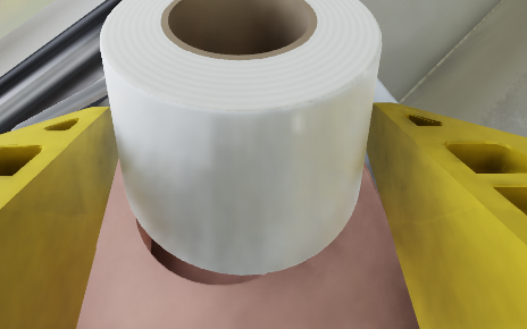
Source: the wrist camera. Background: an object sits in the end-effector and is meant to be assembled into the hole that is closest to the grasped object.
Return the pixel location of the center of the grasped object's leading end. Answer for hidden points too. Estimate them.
(239, 146)

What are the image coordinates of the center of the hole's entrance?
(227, 175)

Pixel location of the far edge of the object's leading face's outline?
(224, 74)

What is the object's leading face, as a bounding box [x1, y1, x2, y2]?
[123, 73, 360, 277]

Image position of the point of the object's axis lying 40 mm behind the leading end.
(238, 21)

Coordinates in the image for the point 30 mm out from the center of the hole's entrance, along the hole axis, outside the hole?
(214, 107)

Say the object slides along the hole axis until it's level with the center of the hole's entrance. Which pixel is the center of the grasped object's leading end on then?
(252, 213)

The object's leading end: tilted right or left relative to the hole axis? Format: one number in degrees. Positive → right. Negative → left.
-7

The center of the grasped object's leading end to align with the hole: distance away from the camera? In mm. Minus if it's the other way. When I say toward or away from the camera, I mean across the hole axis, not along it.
15.1
